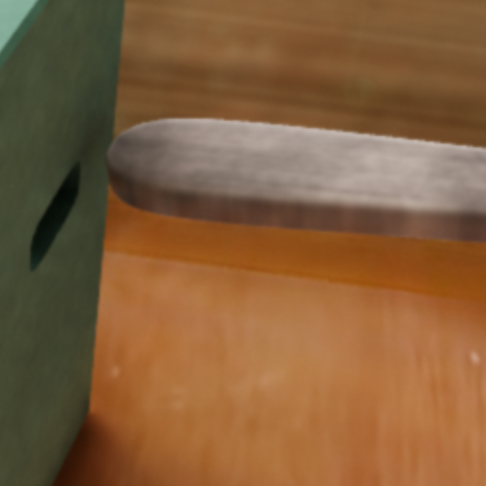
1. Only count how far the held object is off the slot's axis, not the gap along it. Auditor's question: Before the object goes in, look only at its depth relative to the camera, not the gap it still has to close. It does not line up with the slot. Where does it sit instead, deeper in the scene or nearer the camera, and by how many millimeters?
Deeper in the scene, 5.2 mm
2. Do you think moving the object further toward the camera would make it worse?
No
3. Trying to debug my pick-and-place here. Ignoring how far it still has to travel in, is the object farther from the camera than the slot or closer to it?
Farther
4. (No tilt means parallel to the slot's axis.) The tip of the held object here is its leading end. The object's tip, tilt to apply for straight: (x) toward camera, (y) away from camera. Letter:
x
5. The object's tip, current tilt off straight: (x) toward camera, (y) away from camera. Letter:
y
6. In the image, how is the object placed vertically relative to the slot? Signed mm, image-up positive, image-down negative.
+7.6 mm
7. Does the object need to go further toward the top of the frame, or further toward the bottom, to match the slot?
Further toward the bottom
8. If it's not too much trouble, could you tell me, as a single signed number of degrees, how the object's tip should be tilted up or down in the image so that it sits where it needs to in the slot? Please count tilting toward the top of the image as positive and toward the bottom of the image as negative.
+10.3°
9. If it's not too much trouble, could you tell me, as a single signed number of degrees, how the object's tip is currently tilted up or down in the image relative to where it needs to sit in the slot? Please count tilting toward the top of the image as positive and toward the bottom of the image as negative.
-10.3°
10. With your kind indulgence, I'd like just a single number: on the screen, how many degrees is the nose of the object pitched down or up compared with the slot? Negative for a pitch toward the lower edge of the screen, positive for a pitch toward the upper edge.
-10.3°
